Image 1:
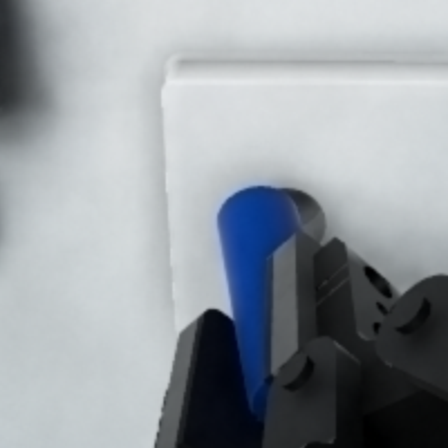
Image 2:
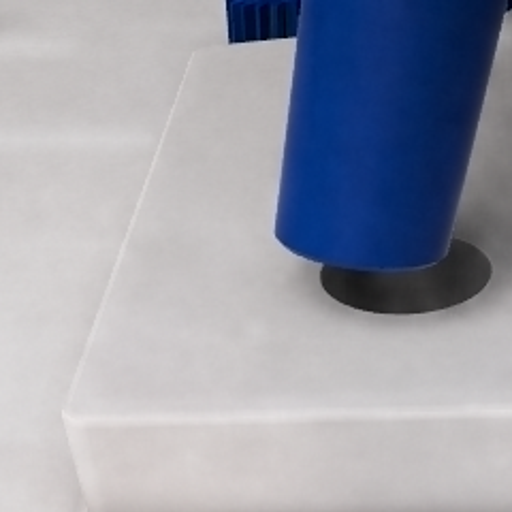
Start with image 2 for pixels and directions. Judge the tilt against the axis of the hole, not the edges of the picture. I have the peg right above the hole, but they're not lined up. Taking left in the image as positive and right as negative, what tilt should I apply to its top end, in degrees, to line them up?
9°
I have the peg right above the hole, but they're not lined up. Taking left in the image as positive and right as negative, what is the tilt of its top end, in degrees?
-9°
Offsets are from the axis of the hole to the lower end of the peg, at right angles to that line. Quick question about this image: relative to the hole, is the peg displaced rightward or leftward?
It's displaced leftward.
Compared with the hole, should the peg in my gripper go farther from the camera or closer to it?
It should go farther from the camera.
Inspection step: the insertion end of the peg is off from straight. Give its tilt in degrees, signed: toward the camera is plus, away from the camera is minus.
10°
